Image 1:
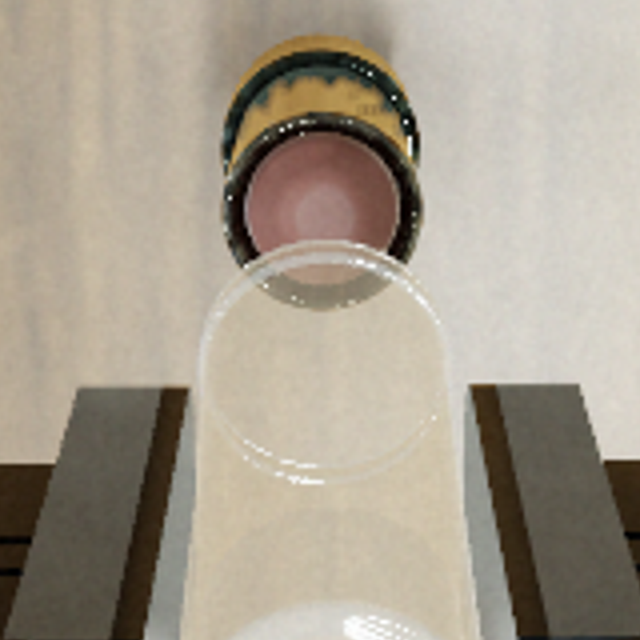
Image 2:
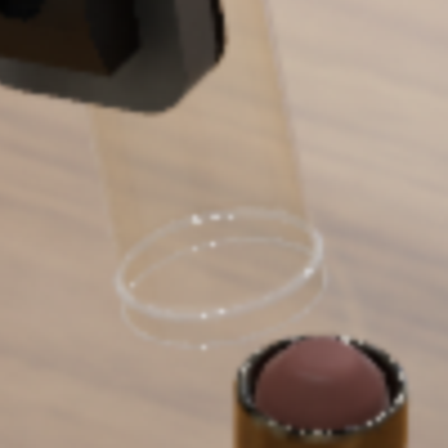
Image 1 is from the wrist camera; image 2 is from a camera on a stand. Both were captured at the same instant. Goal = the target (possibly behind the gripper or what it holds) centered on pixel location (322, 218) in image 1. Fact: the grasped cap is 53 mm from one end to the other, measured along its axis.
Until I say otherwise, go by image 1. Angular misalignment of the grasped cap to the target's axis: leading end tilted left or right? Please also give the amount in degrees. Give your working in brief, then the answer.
Leading end at (325, 355)
30 mm back along its center line: (328, 550)
If it were straight, that would be at (327, 452)
The difference has a component of 0.8 px right
At about 16.36 px/mm, that's 0.8 / 16.36 = 0.0 mm
Its rear end leans asin(0.0 / 30) = 0° that way
So: 0°
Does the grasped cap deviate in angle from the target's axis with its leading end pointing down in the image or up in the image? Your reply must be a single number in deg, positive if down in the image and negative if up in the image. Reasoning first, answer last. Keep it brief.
Leading end at (325, 355)
30 mm back along its center line: (328, 550)
If it were straight, that would be at (327, 452)
The difference has a component of 100.8 px down in the image
At about 15.98 px/mm, that's 100.8 / 15.98 = 6.3 mm
Its rear end leans asin(6.3 / 30) = 12° that way, so its leading end points up in the image
So: -12
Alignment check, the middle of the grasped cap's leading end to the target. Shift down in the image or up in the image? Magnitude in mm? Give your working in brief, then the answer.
Leading end at (325, 355), target at (322, 218)
Gap along the axis ≈ 3.0 mm
Pushed straight on, it lands at (325, 346)
Its miss has a component of 128.8 px down in the image
Scale that way ≈ 13.43 px/mm
Offset = 128.8 / 13.43 = 9.6 mm
So: Up, 9.6 mm
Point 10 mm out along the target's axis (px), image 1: (323, 239)
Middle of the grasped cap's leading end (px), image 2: (225, 294)
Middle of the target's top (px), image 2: (322, 355)
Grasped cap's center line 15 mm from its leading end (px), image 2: (194, 143)
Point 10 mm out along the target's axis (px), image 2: (324, 260)
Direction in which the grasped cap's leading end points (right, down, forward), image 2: [0.16, 0.84, 0.51]
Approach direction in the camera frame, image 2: [-0.03, 0.80, 0.60]
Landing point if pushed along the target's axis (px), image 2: (224, 322)
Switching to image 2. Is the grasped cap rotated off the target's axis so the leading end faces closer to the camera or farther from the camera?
Closer
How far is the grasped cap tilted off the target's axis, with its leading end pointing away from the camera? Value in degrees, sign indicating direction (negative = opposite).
-6
